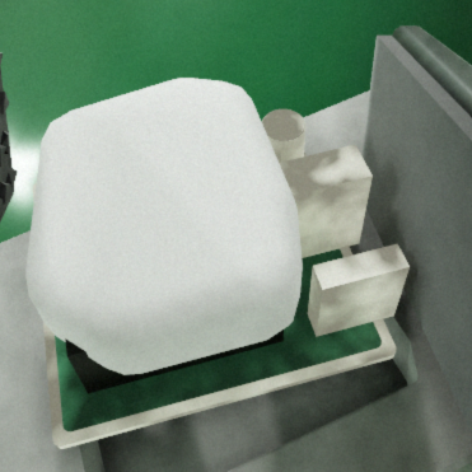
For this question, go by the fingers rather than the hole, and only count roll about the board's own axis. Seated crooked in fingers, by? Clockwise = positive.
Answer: -13°
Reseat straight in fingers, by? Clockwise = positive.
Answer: +13°
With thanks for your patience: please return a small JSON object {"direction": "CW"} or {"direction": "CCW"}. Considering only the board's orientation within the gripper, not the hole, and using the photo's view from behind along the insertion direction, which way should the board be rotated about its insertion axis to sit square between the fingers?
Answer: {"direction": "CW"}
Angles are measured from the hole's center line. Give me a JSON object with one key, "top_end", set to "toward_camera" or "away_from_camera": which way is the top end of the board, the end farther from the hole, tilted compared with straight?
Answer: {"top_end": "toward_camera"}
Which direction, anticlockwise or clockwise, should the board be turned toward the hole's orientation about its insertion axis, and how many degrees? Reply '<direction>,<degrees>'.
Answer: anticlockwise,7
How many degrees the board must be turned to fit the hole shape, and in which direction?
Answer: 7° counterclockwise
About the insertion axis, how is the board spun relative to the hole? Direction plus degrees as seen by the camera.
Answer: CW 7°
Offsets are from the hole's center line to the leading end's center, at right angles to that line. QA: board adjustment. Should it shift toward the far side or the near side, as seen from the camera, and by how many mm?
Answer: Near side, 2.9 mm
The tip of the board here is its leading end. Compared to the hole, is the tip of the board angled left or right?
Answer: Left.
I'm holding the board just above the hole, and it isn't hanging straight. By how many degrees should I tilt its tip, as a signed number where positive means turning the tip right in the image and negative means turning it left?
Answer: 5°
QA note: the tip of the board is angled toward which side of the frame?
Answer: Left
